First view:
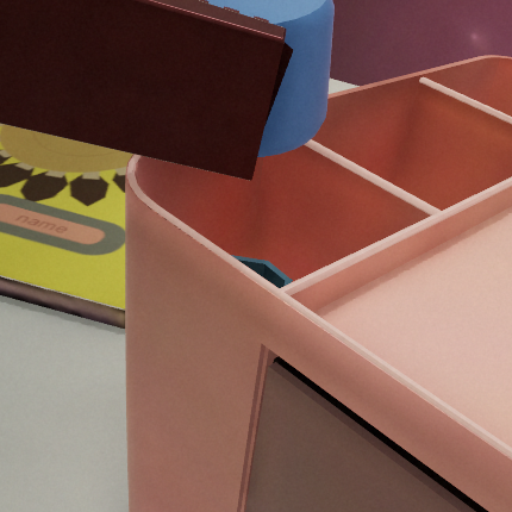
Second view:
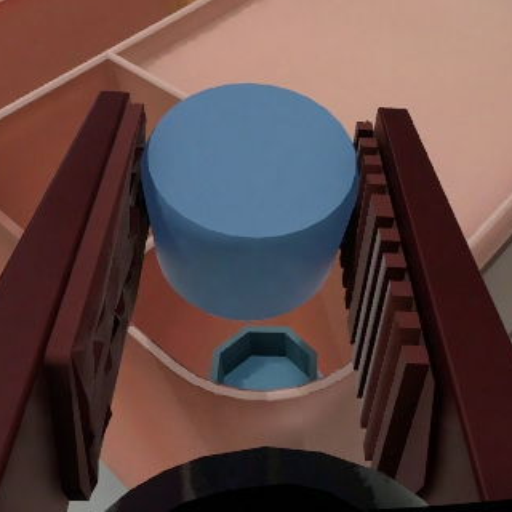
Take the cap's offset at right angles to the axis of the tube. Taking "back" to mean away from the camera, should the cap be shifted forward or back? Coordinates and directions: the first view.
forward
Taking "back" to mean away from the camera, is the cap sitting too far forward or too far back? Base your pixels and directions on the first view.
too far back
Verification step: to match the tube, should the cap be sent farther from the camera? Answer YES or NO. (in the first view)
NO
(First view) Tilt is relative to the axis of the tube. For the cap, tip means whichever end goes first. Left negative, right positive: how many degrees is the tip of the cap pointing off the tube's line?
7°
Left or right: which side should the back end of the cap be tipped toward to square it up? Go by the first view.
Right
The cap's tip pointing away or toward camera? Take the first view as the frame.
away
